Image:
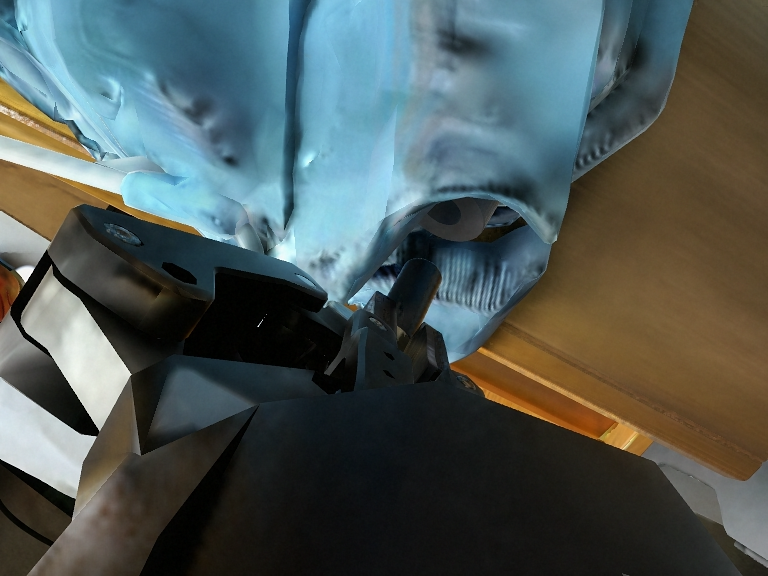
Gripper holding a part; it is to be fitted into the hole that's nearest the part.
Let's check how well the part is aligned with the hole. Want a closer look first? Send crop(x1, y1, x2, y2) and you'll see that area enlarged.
crop(330, 150, 520, 340)
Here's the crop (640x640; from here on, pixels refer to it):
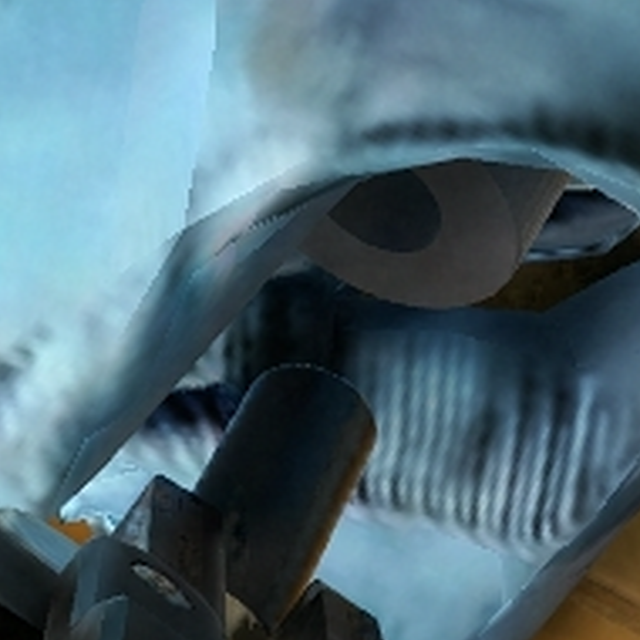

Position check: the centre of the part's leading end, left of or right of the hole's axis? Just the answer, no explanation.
Right

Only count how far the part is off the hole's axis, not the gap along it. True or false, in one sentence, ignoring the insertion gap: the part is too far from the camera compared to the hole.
False, it is not too far from the camera.

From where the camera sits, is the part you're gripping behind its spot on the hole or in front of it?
In front

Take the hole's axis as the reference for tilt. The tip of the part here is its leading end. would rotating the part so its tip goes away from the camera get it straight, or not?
no

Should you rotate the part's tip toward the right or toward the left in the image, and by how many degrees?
Toward the right, 3°

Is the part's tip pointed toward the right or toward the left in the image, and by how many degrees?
Toward the left, 3°

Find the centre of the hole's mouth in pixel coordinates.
(374, 199)

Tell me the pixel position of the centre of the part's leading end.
(314, 414)

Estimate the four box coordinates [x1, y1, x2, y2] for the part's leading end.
[249, 359, 379, 467]

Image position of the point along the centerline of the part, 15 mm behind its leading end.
(263, 512)

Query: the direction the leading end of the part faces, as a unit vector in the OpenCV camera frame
[0.37, -0.64, 0.67]

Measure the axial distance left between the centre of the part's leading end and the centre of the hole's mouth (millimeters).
28.4

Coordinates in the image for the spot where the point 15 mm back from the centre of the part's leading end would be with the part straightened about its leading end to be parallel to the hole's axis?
(243, 526)

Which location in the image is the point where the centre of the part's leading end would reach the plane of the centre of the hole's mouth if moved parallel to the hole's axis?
(436, 220)
